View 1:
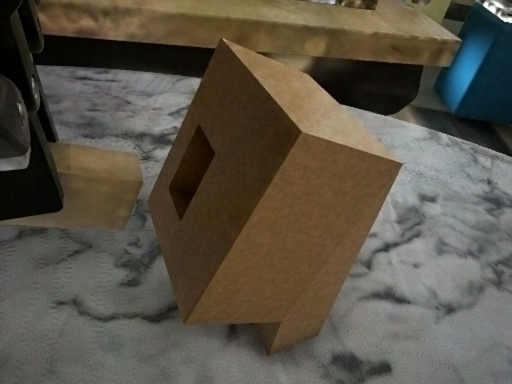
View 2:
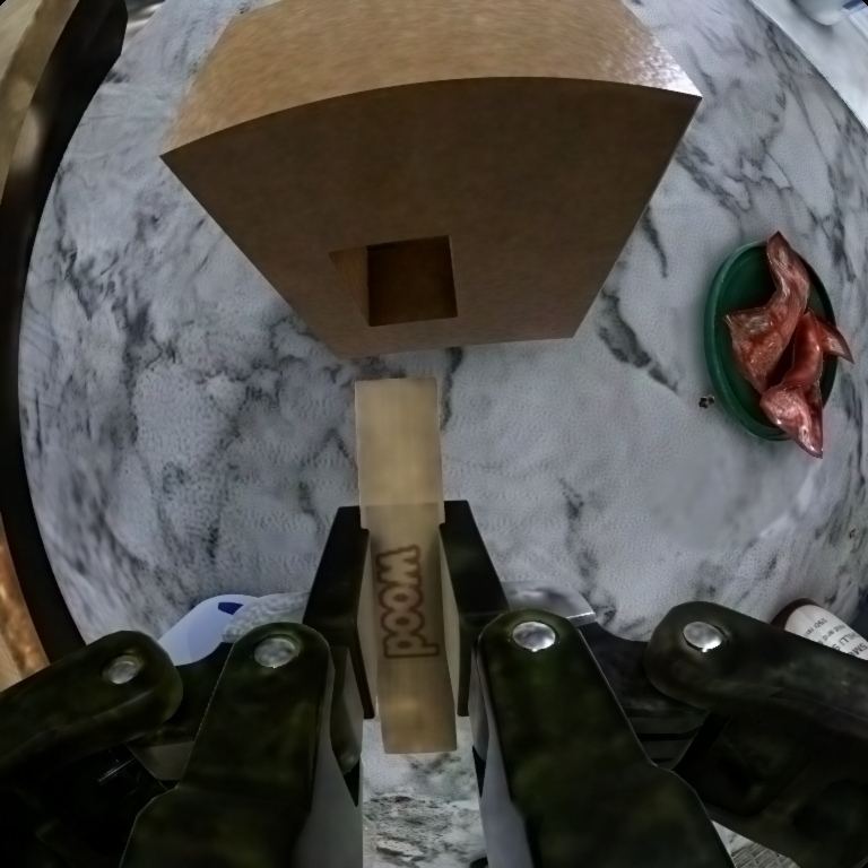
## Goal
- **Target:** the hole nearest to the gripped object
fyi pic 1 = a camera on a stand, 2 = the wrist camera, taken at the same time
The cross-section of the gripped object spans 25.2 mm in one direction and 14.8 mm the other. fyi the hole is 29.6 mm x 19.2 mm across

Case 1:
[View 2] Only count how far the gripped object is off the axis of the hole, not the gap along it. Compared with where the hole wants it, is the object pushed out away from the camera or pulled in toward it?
Pushed out

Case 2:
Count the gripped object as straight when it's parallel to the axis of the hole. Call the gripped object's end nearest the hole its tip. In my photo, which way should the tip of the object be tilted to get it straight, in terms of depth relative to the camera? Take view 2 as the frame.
Away from the camera

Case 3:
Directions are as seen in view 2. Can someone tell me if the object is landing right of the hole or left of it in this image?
It's landing left of it.

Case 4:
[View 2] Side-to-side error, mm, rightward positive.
-1.8 mm

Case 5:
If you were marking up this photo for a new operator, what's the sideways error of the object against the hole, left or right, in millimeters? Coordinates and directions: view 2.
Left, 1.8 mm
